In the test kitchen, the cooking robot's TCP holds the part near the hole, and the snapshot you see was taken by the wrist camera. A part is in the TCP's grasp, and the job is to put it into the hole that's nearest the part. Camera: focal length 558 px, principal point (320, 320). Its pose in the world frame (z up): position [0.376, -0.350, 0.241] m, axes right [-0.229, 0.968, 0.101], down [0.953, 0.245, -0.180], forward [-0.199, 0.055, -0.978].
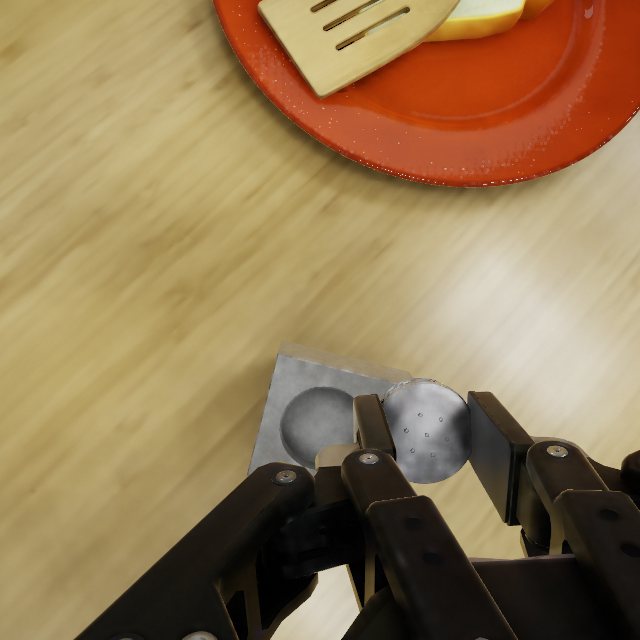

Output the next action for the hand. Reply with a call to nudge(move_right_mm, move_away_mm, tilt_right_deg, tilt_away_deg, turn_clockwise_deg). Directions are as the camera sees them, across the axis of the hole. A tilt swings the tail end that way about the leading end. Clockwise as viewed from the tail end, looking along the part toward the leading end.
nudge(-31.6, 5.0, -3, 8, 0)
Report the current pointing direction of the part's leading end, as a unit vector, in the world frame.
[-0.21, 0.03, -0.98]
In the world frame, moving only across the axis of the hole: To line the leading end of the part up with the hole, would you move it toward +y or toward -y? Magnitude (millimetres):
-y, 24.9 mm
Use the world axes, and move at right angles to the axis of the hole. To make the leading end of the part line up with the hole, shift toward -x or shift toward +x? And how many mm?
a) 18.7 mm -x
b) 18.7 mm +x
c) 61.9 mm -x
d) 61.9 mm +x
b
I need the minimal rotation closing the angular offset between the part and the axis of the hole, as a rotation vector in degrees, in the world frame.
[-1, 8, 1]
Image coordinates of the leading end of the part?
(419, 427)
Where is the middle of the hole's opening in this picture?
(323, 429)
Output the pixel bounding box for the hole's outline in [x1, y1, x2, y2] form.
[279, 386, 366, 470]
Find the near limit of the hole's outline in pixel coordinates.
(311, 387)
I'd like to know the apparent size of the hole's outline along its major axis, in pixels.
88 px
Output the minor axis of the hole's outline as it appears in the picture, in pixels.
83 px
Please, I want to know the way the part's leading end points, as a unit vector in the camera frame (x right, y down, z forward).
[-0.02, -0.02, 1.00]
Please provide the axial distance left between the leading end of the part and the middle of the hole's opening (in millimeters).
33.7 mm
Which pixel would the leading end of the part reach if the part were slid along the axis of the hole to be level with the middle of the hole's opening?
(402, 394)
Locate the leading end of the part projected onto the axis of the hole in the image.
(325, 467)
